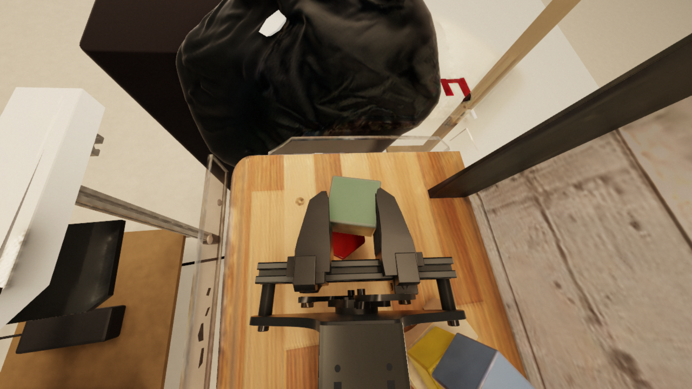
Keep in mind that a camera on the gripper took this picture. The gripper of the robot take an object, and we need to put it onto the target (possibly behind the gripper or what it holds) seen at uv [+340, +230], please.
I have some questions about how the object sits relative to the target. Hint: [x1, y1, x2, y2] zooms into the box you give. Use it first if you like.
[290, 160, 430, 300]
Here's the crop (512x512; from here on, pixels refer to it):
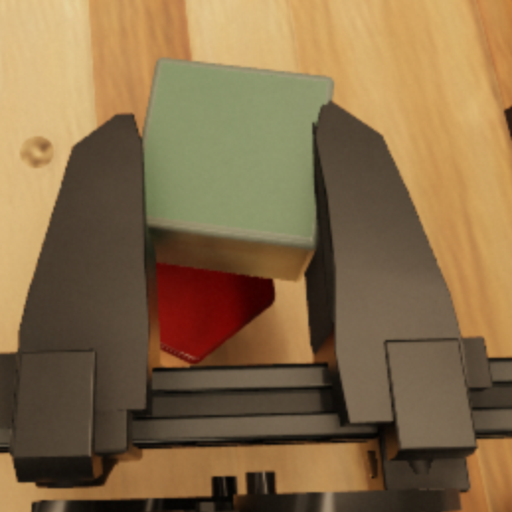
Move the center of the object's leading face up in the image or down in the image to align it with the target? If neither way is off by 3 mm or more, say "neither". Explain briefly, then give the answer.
Bottom at (232, 198), target at (183, 256)
Gap along the axis ≈ 18.2 mm
Pushed straight on, it lands at (217, 219)
Its miss has a component of 37.5 px up in the image
Scale that way ≈ 4.69 px/mm
Offset = 37.5 / 4.69 = 8.0 mm
Final answer: Down
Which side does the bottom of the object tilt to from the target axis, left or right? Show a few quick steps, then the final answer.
Bottom at (232, 198)
20 mm back along its center line: (231, 163)
If it were straight, that would be at (252, 167)
The difference has a component of 21.5 px left
At about 5.92 px/mm, that's 21.5 / 5.92 = 3.6 mm
Its upper end leans asin(3.6 / 20) = 10° that way, so its bottom points right
Final answer: Right
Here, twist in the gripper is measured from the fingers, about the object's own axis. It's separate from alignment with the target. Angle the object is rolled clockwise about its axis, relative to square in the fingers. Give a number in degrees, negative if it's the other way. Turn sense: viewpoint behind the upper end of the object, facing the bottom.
10
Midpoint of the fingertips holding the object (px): (226, 143)
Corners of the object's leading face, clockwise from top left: (168, 119), (317, 137), (302, 284), (142, 262)
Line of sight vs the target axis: 12°
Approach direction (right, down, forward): [-0.14, 0.34, 0.93]
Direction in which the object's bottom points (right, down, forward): [0.04, 0.38, 0.92]
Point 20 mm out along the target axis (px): (195, 236)
